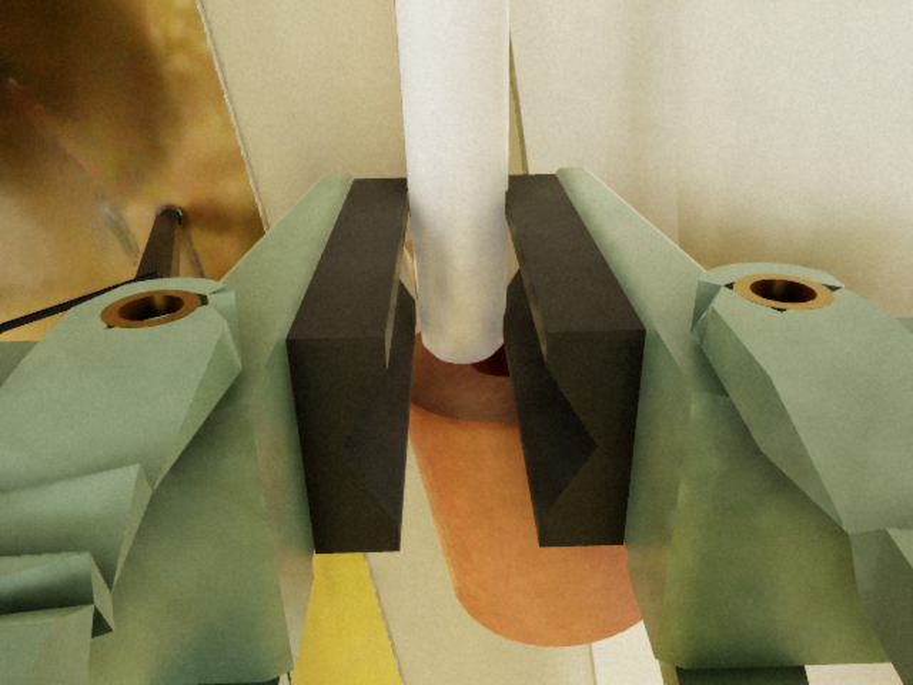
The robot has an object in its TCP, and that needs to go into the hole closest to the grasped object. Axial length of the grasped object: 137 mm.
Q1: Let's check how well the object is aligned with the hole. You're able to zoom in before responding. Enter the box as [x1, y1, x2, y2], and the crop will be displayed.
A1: [240, 20, 650, 430]
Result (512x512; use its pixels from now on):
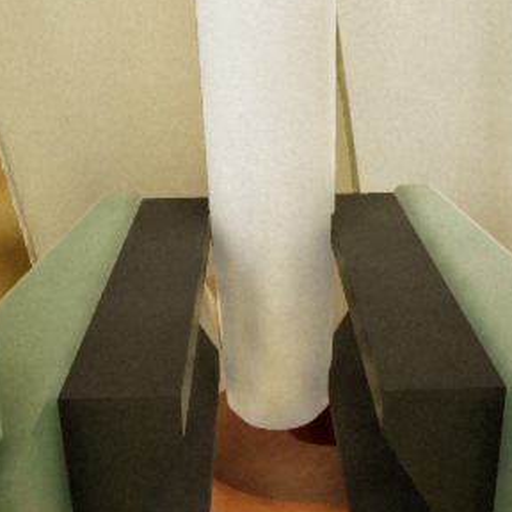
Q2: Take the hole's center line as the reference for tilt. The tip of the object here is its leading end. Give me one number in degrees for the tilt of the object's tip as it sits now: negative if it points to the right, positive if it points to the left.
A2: +9°
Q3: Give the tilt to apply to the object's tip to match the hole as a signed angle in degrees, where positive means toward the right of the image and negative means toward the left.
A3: +9°
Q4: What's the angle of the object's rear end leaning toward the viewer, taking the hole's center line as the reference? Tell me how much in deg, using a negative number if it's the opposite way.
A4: 5
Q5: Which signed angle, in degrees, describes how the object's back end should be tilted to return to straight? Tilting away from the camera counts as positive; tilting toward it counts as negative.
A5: +5°
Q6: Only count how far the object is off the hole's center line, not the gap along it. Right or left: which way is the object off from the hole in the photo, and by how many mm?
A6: Left, 8.4 mm
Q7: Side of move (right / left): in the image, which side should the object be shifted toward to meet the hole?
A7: Right
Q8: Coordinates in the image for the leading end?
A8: (279, 406)
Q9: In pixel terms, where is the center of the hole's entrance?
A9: (352, 406)
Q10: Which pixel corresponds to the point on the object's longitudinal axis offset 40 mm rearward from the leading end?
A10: (266, 47)
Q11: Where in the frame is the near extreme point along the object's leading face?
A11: (282, 435)
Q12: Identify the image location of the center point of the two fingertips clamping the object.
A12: (270, 294)
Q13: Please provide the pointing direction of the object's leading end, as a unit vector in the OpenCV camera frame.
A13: [0.04, 0.84, 0.54]
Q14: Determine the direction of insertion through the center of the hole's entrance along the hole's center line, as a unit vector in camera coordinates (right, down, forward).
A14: [0.20, 0.87, 0.46]
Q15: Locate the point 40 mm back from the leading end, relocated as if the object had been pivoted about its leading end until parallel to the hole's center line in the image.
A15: (197, 50)
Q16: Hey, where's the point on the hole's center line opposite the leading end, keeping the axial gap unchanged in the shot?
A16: (349, 391)
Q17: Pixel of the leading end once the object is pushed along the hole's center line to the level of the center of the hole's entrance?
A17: (282, 420)
